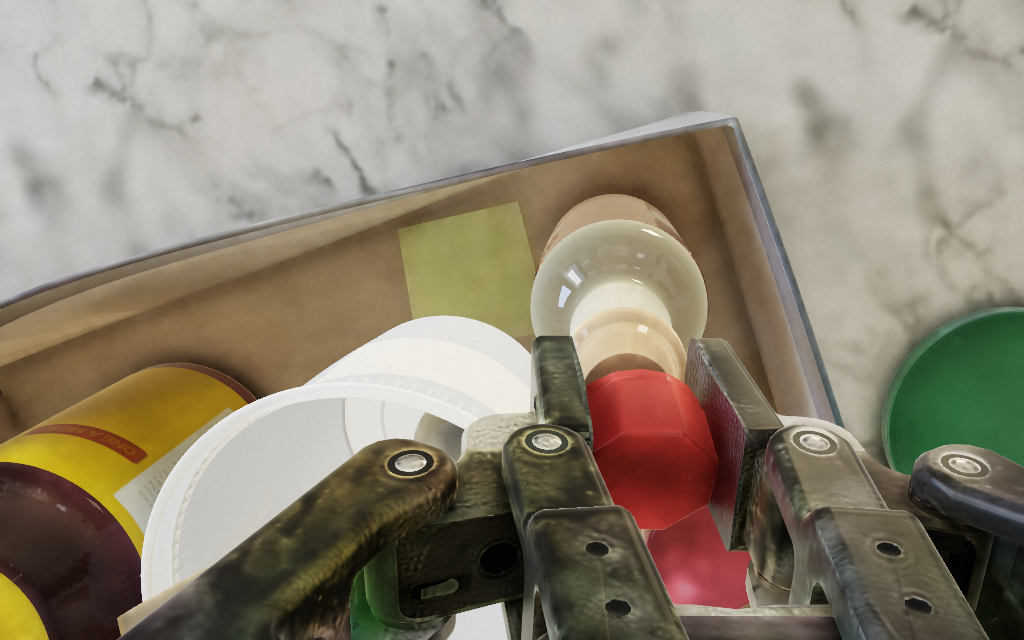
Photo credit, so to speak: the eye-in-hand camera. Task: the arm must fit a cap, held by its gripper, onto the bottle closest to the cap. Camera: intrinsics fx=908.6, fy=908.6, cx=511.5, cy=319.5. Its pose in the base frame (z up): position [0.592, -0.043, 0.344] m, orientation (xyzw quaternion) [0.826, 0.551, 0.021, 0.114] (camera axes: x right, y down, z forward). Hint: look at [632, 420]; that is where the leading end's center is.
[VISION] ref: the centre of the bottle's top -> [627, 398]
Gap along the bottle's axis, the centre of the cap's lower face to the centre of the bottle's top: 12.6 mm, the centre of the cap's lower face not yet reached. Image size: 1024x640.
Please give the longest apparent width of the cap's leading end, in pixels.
135

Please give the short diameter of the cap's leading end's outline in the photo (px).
97

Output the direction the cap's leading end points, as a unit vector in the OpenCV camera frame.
[-0.03, -0.61, 0.79]

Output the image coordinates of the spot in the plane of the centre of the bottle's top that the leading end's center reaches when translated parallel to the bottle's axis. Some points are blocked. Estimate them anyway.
[630, 399]

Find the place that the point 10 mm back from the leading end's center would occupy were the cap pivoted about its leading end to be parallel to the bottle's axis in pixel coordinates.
[635, 439]

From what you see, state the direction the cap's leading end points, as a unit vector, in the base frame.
[-0.44, 0.07, -0.90]

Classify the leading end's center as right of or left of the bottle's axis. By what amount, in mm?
1 mm right

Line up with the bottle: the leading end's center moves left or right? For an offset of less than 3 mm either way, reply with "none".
none

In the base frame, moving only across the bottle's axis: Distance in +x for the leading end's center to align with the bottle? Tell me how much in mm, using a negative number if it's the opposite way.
0

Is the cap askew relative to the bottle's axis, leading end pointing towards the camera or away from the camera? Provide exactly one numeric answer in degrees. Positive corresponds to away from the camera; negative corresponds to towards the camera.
-26

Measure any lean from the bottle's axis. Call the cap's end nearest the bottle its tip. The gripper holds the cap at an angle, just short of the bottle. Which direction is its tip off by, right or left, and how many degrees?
Left, 3 degrees

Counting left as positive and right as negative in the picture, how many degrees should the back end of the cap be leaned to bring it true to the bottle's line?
3°
